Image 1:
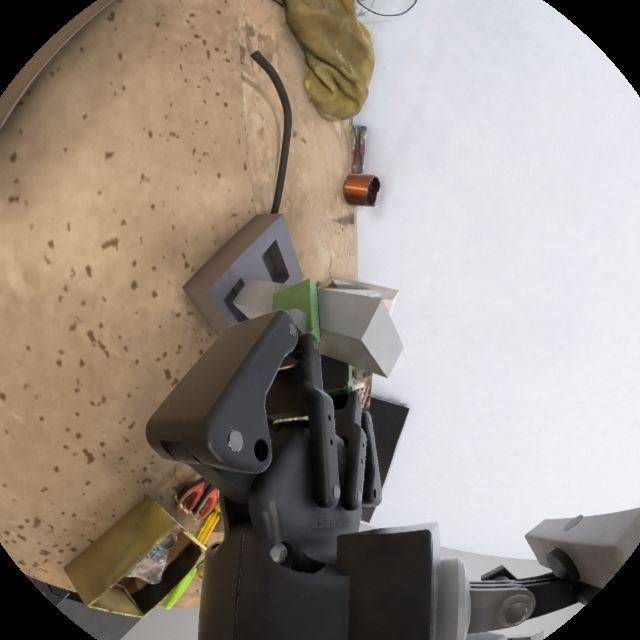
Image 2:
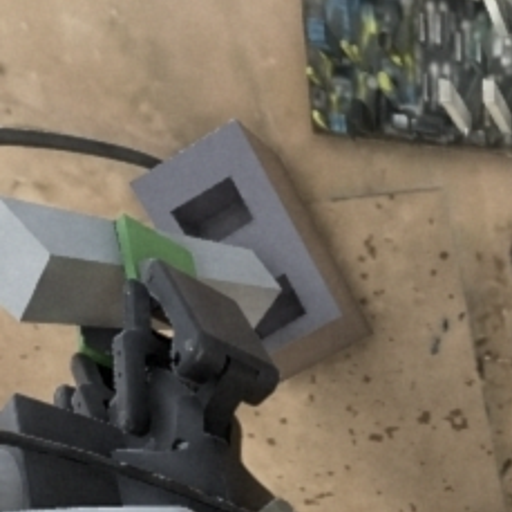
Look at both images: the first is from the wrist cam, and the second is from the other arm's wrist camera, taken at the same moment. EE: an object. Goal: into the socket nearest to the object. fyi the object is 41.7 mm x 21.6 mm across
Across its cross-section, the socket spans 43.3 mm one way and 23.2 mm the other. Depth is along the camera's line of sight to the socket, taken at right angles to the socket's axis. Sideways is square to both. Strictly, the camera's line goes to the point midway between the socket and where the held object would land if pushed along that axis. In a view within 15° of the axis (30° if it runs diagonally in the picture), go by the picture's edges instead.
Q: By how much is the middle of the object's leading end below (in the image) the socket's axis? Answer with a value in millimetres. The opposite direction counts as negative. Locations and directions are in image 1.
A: -2.4
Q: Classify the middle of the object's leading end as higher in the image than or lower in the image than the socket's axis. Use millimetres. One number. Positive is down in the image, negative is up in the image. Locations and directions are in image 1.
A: -2.4
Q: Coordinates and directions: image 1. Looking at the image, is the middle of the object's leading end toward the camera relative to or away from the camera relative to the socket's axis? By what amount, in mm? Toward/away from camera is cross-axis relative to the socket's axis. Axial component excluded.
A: Away, 2.9 mm
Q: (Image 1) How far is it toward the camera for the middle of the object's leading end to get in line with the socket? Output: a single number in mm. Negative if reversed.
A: 2.9
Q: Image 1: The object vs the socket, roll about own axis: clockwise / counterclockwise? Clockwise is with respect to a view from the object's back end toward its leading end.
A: Counterclockwise
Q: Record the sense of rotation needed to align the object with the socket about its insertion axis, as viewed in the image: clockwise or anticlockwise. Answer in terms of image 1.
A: clockwise
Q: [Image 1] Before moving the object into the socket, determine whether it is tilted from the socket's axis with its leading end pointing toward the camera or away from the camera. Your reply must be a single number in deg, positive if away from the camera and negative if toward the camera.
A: 17
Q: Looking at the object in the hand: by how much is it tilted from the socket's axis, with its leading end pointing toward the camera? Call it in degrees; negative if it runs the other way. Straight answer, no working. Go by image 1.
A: -17
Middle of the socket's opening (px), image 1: [243, 307]
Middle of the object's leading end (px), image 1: [257, 308]
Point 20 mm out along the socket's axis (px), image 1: [263, 312]
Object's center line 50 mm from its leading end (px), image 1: [301, 320]
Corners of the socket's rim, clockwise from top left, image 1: [241, 277], [261, 315], [246, 336], [222, 298]
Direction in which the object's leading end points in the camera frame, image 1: [-0.72, -0.19, 0.67]
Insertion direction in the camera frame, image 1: [-0.88, -0.21, 0.43]
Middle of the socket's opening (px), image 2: [267, 310]
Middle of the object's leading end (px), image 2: [249, 295]
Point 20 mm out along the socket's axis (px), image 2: [238, 296]
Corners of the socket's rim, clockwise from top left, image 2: [226, 305], [285, 272], [308, 314], [250, 346]
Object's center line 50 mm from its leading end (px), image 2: [160, 283]
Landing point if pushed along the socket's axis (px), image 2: [265, 303]
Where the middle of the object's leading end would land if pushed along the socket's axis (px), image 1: [246, 305]
